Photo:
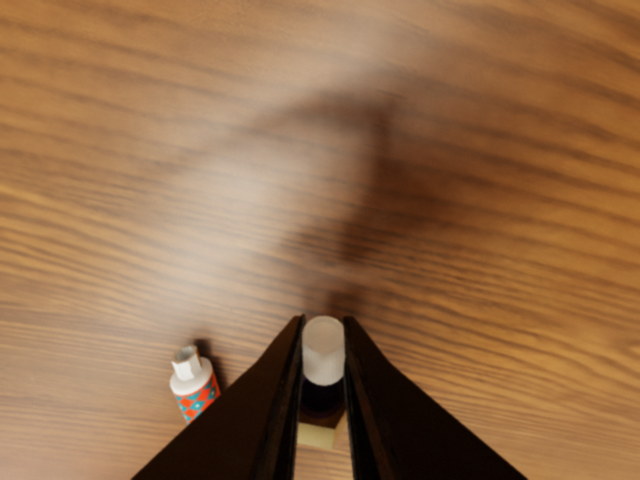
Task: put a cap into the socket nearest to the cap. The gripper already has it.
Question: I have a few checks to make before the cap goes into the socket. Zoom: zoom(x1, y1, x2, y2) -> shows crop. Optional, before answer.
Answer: zoom(260, 310, 390, 440)
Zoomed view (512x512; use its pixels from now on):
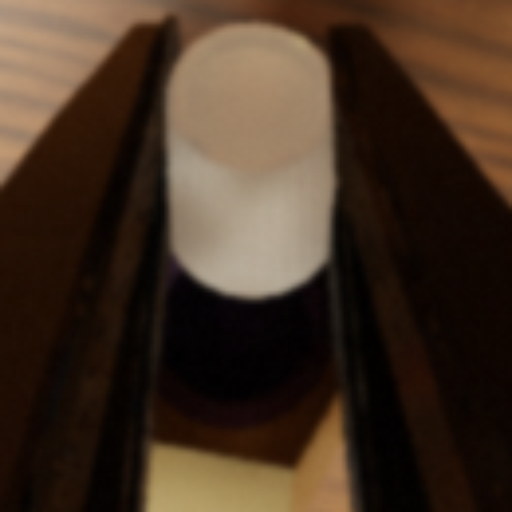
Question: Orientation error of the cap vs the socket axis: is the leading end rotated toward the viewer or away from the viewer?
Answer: toward
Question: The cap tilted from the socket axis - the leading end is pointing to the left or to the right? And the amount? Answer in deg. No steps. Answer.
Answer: right, 1 degree
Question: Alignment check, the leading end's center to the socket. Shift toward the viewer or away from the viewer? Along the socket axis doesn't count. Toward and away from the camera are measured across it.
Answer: toward
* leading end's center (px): (251, 204)
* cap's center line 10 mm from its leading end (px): (252, 141)
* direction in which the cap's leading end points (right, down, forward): [0.00, 0.86, 0.50]
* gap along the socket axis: 16.3 mm
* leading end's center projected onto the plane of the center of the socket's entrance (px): (248, 277)
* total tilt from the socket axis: 5 degrees
